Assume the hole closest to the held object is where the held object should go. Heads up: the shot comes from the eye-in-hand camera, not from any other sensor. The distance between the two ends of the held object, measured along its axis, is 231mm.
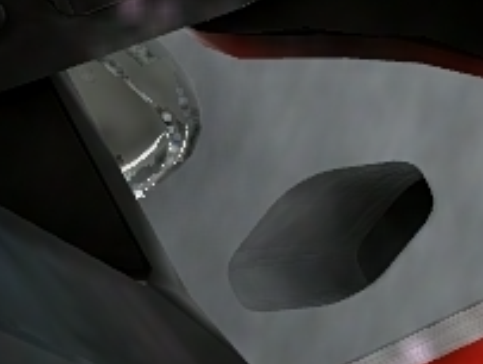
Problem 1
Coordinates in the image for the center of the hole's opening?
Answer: (327,237)
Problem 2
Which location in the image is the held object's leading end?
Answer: (142,179)
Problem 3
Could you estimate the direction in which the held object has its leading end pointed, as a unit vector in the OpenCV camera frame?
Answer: [0.51, 0.47, 0.72]
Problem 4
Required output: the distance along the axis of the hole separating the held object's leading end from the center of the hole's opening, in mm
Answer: 18 mm
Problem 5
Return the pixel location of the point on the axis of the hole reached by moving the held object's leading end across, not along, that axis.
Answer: (246,245)
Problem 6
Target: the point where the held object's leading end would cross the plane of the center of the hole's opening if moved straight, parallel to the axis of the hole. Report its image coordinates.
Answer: (230,176)
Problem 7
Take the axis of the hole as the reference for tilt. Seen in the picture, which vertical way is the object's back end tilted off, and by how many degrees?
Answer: Up, 24.2°
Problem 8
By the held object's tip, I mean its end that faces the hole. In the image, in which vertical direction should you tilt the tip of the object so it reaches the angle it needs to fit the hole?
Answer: Up
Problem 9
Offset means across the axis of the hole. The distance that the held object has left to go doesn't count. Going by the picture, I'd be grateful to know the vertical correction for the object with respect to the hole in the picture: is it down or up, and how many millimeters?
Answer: Down, 6 mm
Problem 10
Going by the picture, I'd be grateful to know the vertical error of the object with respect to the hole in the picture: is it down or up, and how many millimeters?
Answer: Up, 6 mm
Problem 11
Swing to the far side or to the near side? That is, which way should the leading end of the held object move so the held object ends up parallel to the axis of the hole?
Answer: Far side
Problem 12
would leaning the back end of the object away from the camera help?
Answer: no
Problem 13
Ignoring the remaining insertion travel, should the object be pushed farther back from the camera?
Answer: No.
